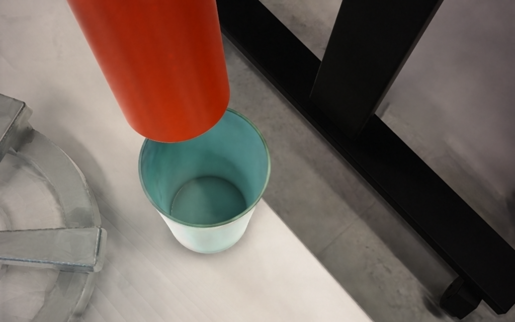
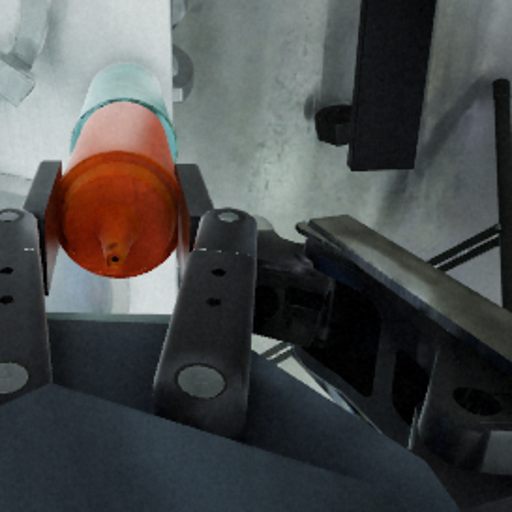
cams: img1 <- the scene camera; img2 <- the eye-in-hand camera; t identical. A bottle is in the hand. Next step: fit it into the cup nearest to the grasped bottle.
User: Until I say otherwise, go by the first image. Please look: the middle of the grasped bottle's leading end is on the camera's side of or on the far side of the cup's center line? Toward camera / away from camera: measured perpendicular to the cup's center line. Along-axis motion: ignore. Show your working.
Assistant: The first image: leading end at (176, 98), cup at (205, 162)
The second image: leading end at (123, 144), cup at (123, 150)
Let g be the gap along the axis, d the offset away from the first image's camera, and s the offset to the right in the first image
s ≈ -6.8 mm
In the first image it looks 20.9 mm out along the axis: 0.36 g + 0.93 d + 0.05 s = 20.9
In the second image it looks -2.0 mm out along the axis: 0.41 g - 0.8 d + 0.43 s = -2.0
Solving: g = 26.7 mm, d = 12.5 mm
Answer: far side
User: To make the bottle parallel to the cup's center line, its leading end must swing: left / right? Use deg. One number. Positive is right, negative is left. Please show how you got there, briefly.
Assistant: Leading end at (176, 98)
30 mm back along its center line: (154, 30)
If it were straight, that would be at (167, 43)
The difference has a component of 11.5 px left
At about 3.84 px/mm, that's 11.5 / 3.84 = 3.0 mm
Its rear end leans asin(3.0 / 30) = 6° that way, so its leading end points right
Answer: -6
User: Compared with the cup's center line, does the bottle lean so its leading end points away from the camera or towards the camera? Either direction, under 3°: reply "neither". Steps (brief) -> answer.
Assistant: If it were straight, the bottle would be seen about 29° from end-on
It's seen about 39° from end-on
Its rear end leans 39 - 29 = 10° away from the camera, so its leading end points towards the camera
Answer: towards
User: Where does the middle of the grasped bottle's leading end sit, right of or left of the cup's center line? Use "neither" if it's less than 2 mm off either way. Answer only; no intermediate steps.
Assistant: left
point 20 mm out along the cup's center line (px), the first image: (203, 139)
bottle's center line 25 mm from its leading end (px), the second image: (122, 160)
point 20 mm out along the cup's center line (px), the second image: (123, 170)
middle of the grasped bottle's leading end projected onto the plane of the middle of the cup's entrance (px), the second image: (123, 119)
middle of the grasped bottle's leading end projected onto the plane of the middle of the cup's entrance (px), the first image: (182, 133)
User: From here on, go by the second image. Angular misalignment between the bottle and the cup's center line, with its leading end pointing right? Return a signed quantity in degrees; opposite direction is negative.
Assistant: 1
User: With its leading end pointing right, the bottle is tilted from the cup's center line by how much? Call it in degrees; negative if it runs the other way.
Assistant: 1
